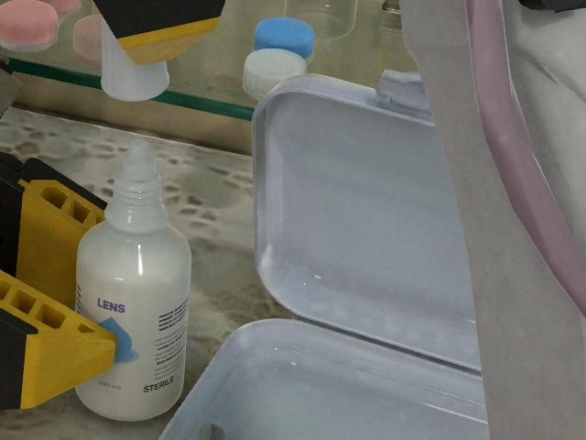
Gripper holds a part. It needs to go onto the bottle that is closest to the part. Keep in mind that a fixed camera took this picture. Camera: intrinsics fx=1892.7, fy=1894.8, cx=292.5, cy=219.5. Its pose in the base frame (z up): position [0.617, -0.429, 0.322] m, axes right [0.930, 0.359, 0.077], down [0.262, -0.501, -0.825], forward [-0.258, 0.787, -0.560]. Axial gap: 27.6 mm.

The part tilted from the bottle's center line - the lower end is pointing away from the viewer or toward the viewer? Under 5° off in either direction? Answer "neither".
neither

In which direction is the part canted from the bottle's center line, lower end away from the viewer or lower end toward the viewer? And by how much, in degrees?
away, 3°

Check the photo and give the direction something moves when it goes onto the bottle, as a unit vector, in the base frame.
[0.00, 0.00, -1.00]

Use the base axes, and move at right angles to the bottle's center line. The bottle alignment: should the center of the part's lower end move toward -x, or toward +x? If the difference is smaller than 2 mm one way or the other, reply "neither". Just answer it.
neither

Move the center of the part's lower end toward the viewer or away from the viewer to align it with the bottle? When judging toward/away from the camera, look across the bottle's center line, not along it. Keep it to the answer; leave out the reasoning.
away

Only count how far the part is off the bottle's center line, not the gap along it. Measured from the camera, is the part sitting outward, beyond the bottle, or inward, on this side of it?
Inward

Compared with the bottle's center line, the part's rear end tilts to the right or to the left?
left

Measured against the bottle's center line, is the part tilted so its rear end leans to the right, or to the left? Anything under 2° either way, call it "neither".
left

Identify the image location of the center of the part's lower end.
(135,83)

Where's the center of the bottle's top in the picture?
(139,142)

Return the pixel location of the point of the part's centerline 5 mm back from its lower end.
(134,71)

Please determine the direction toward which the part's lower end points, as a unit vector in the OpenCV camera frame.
[0.02, 0.79, 0.61]

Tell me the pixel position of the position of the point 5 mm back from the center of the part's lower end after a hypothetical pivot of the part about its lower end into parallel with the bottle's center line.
(135,71)

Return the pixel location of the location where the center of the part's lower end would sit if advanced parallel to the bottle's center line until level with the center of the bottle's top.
(133,147)

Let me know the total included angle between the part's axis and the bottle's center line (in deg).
6°
